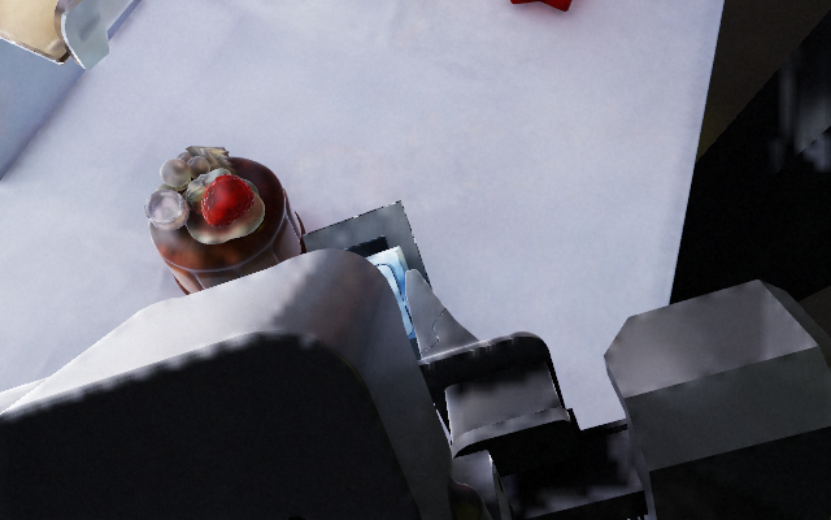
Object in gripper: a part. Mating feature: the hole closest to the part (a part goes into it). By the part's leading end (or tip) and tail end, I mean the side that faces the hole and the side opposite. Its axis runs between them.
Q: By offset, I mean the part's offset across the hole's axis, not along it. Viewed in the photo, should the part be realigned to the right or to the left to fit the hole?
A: Left
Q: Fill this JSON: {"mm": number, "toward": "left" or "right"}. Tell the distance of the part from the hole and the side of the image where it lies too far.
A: {"mm": 7, "toward": "right"}
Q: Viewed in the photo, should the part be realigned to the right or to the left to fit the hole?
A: Left
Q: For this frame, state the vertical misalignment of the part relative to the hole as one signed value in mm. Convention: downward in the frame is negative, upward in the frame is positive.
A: -2 mm
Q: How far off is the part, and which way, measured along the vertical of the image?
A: 2 mm toward the bottom
